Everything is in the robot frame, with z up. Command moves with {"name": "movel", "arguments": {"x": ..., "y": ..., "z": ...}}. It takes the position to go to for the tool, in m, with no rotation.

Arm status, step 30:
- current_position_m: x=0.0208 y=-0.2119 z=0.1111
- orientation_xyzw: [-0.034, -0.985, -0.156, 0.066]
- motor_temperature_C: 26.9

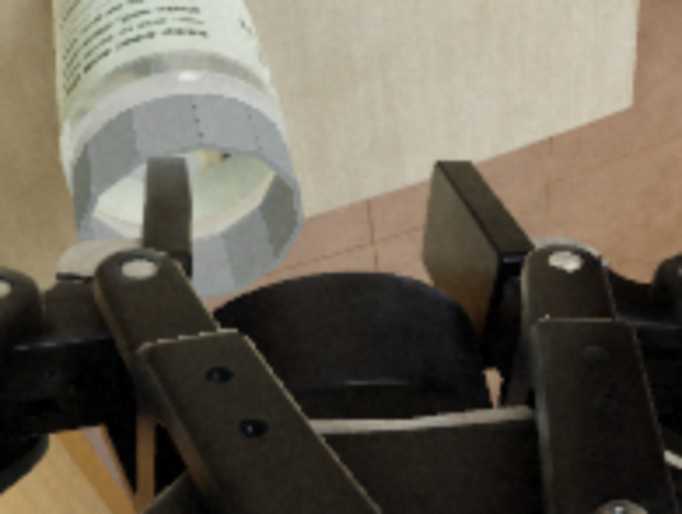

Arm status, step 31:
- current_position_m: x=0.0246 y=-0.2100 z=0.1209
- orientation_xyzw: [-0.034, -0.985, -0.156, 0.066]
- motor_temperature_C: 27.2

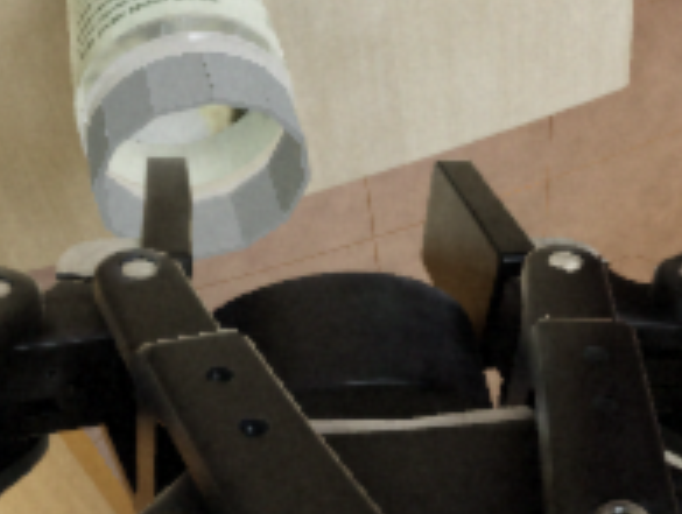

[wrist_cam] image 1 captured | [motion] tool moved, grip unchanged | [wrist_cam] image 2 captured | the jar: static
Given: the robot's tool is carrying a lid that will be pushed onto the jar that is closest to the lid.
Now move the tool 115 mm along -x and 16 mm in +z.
{"name": "movel", "arguments": {"x": -0.0904, "y": -0.2100, "z": 0.1369}}
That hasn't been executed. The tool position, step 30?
x=0.0208 y=-0.2119 z=0.1111
